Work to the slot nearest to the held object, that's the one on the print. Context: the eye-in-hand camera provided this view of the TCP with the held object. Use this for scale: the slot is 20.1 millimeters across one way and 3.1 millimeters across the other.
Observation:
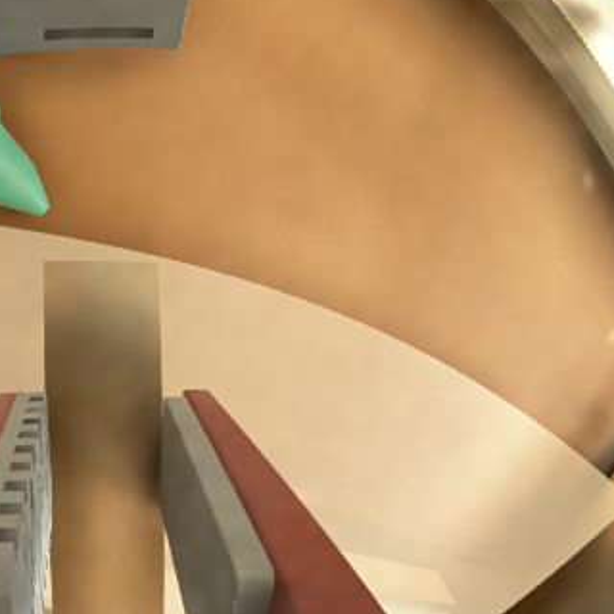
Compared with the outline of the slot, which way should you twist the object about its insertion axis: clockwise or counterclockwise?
Twist it counterclockwise.

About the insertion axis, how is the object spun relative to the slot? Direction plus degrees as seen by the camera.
CW 7°

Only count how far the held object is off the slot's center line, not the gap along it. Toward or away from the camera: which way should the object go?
Toward the camera

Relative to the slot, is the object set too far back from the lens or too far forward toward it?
Too far back from the lens, 3 mm.

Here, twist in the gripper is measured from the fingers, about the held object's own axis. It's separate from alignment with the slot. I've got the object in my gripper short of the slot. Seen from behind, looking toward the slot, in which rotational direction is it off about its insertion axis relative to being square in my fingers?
Clockwise

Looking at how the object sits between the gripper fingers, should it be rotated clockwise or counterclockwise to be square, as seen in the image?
Counterclockwise
